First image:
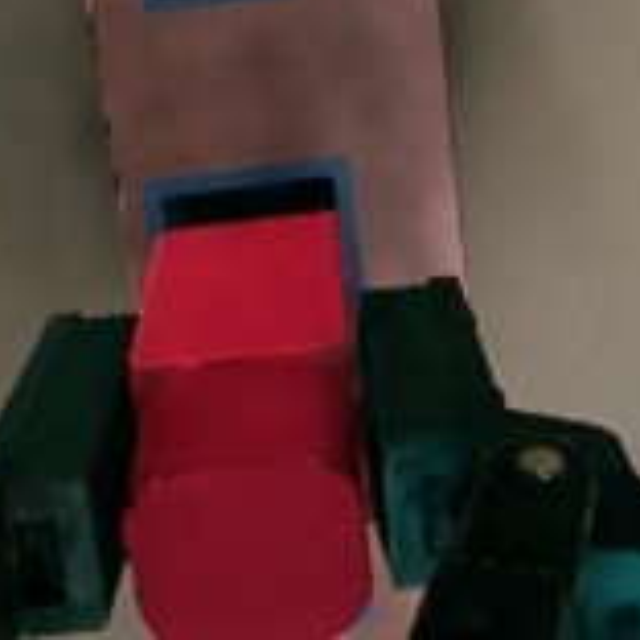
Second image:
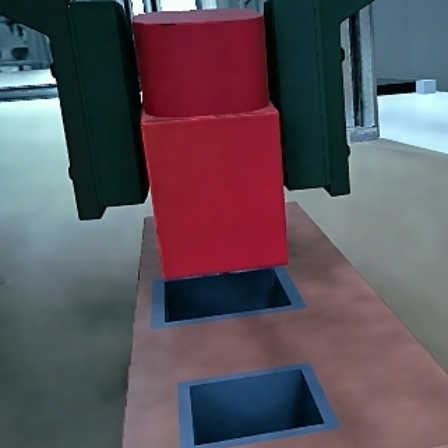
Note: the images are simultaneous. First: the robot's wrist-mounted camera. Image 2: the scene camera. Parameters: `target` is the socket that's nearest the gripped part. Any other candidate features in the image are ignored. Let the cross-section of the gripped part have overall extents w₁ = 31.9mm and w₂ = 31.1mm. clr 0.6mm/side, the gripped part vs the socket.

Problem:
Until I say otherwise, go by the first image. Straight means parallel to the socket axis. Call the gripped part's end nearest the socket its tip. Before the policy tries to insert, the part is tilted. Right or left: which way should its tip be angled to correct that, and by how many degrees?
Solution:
Right, 2 degrees

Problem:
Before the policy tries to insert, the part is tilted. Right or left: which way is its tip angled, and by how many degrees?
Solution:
Left, 2 degrees

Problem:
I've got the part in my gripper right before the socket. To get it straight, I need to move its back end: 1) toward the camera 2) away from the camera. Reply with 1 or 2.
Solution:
1

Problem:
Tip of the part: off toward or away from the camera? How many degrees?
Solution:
Toward, 7°

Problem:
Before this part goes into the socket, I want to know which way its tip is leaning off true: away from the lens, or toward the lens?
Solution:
Toward the lens

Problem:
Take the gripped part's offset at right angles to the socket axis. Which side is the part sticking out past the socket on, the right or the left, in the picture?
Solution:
right

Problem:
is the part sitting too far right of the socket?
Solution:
yes

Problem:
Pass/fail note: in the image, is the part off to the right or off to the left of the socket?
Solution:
Off to the right
